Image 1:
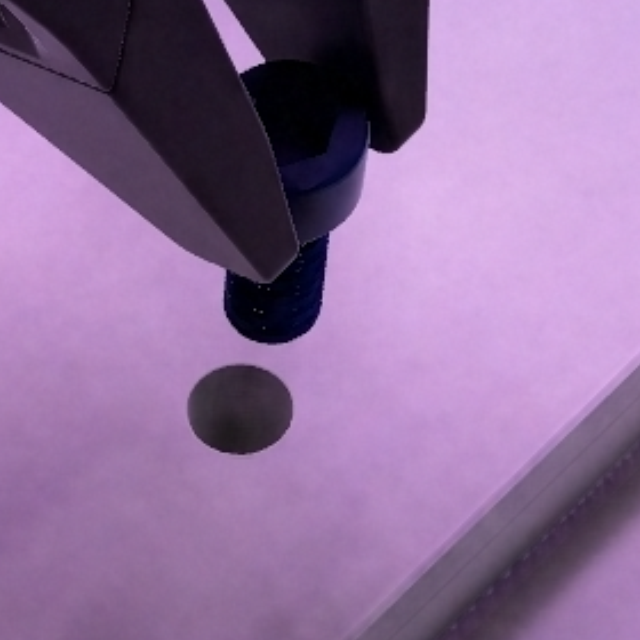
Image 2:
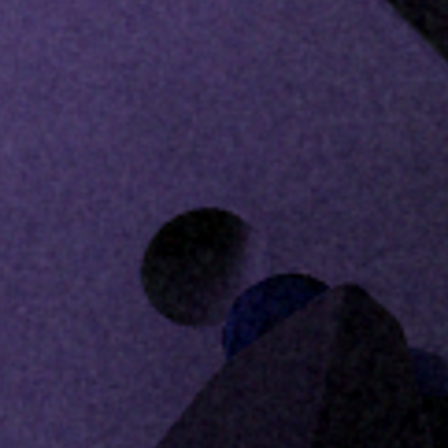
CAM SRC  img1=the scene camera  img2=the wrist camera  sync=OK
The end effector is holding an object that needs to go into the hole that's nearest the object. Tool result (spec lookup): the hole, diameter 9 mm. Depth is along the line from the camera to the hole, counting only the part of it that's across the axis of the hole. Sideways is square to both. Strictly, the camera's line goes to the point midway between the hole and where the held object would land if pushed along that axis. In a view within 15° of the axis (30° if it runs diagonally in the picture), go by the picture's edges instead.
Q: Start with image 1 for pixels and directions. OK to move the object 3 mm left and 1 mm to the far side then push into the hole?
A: Not yet. Swing the object's tail end 4° left and 4° to the far side, pivoting on its leading end. Then make that move, and push it straight in.
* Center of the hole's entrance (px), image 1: [239, 408]
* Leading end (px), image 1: [272, 304]
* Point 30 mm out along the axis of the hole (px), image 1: [234, 210]
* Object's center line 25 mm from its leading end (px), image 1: [292, 147]
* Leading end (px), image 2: [282, 329]
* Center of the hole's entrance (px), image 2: [205, 269]
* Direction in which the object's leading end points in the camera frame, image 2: [-0.24, -0.23, 0.94]
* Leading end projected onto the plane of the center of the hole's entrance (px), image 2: [228, 230]
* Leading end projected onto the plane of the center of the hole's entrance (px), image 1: [274, 422]
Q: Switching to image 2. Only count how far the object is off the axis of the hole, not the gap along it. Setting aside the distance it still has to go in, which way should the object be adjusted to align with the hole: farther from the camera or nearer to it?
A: Farther
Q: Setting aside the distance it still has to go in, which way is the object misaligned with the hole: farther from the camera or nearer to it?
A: Nearer
